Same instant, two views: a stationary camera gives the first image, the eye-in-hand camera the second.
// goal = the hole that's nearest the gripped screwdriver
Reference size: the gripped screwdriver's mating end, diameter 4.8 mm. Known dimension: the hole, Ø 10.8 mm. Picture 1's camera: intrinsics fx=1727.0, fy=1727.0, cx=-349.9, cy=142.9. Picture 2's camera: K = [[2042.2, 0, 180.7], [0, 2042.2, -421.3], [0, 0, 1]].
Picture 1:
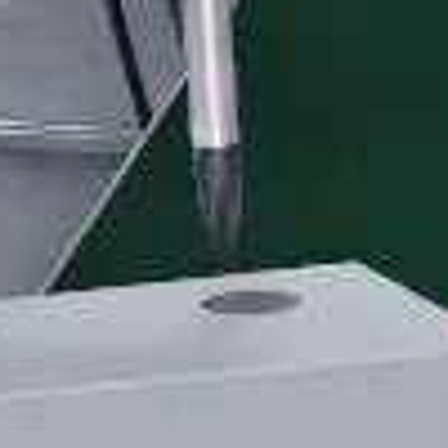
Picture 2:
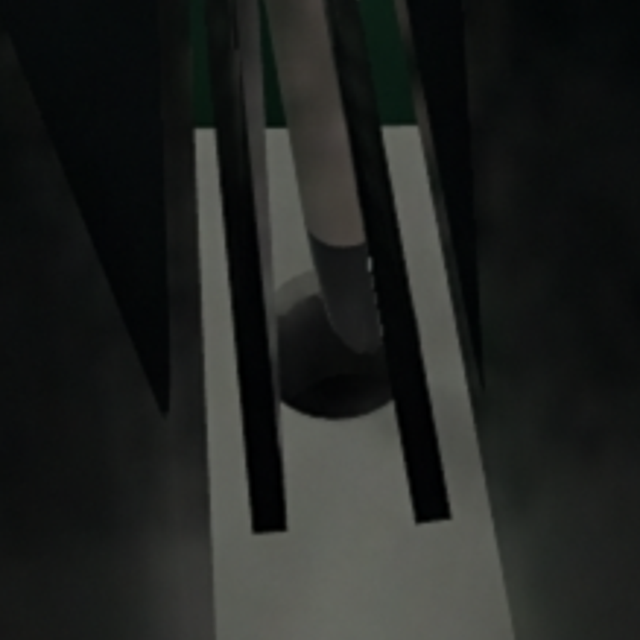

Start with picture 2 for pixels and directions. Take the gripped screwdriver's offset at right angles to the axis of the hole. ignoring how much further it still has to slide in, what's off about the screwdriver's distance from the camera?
it's too close
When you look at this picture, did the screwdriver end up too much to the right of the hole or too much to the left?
right
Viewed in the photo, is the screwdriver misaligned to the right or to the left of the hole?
Right
